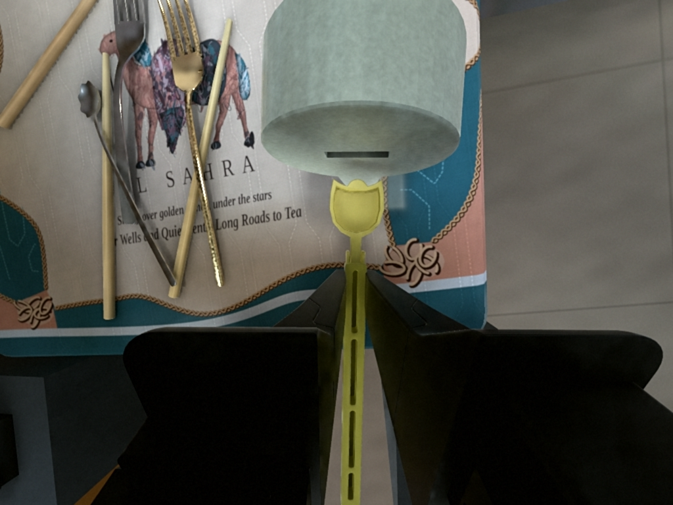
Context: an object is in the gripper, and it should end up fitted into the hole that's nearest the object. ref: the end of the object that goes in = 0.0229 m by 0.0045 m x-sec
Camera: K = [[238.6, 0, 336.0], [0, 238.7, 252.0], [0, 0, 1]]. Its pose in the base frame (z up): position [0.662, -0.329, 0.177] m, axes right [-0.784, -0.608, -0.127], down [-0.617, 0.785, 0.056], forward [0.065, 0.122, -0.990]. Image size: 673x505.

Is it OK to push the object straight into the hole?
No. Swing the object's rear end 4 degrees to the near side, pivoting on its leading end. Twist it 8 degrees counterclockwise, as seen from its rear end. Shift the object 4.7 mm to the near side. Then guide it straight in.
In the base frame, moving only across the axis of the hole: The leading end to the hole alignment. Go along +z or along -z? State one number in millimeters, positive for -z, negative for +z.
-4.7
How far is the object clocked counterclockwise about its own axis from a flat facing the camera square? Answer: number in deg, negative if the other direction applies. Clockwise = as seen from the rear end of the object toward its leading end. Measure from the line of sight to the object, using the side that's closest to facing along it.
-6
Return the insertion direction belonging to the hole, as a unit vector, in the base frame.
[0.58, -0.81, 0.00]
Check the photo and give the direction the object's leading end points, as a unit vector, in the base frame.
[0.59, -0.80, 0.07]
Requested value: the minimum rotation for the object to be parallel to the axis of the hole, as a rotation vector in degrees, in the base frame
[3, 2, -1]
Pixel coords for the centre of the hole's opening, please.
(356, 154)
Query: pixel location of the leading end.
(357, 180)
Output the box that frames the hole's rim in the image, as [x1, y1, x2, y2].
[324, 151, 390, 157]
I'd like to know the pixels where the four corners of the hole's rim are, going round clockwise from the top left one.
(324, 151), (390, 151), (388, 157), (326, 157)
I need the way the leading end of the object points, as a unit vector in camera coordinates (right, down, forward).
[0.01, -0.99, -0.13]
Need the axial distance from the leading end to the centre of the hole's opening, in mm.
8.8 mm
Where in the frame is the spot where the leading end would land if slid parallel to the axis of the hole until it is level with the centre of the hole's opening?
(357, 158)
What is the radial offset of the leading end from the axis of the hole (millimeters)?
4.8 mm
